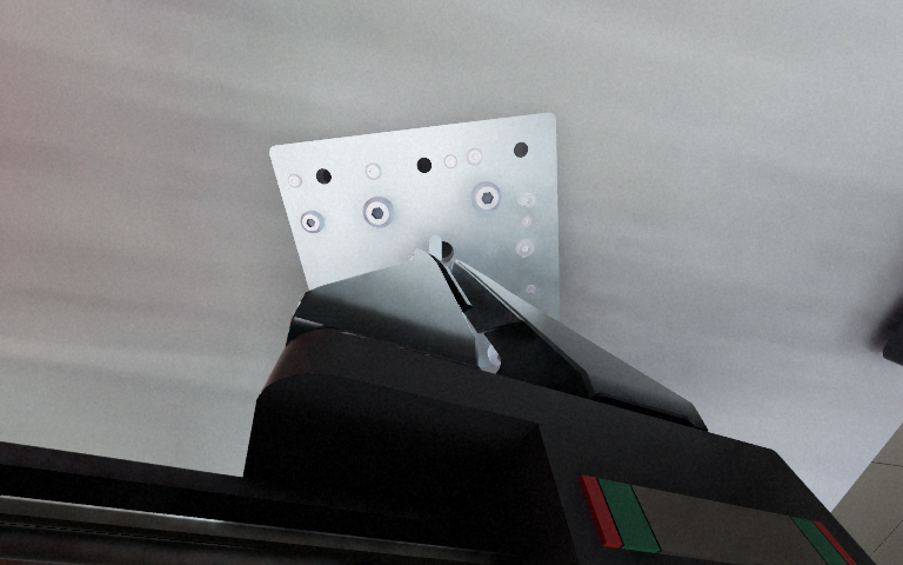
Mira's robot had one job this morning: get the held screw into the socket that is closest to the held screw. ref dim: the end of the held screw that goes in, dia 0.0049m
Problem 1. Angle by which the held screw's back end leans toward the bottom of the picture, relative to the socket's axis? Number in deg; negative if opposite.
+20
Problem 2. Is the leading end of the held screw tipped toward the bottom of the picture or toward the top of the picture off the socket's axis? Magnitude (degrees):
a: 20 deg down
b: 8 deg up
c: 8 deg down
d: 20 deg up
d
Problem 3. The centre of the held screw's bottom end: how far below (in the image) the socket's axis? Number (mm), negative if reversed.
-7
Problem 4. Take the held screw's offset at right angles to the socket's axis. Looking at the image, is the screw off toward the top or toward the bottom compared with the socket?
It's off toward the top of the image.
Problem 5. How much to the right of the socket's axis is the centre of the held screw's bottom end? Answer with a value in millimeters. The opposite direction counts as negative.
-3
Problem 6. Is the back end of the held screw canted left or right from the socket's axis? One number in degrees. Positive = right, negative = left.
-2
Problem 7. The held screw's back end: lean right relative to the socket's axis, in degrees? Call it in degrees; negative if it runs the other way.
-2
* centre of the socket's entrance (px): [442, 252]
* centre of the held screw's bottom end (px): [435, 239]
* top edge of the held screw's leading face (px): [435, 234]
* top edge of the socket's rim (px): [442, 241]
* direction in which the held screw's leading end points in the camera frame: [-0.02, -0.63, 0.78]
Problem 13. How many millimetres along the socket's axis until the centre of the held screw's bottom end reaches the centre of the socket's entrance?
Hard to tell from nearly end-on: about 3 to 19 mm. A look from the side would help.
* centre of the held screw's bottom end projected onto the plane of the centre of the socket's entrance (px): [435, 235]
